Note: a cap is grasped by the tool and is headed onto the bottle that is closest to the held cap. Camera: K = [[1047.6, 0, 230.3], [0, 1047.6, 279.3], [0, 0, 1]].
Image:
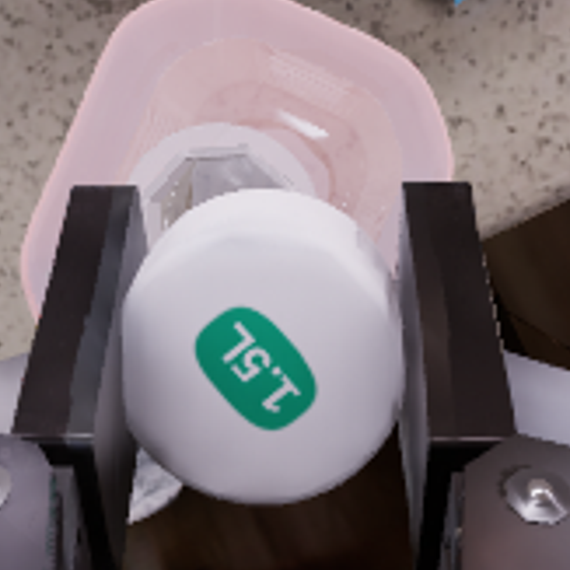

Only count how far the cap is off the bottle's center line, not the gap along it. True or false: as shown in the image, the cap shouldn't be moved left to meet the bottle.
False
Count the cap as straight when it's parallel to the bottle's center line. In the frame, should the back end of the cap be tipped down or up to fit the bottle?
up
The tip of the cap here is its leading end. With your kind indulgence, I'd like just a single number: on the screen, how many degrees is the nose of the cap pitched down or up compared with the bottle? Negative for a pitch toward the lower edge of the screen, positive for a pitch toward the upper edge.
+7°
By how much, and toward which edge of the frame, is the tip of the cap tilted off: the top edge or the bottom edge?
7° toward the top edge
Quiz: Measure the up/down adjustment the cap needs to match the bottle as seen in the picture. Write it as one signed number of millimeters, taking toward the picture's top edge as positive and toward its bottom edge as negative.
+9.4 mm
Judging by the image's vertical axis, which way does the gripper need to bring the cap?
Up
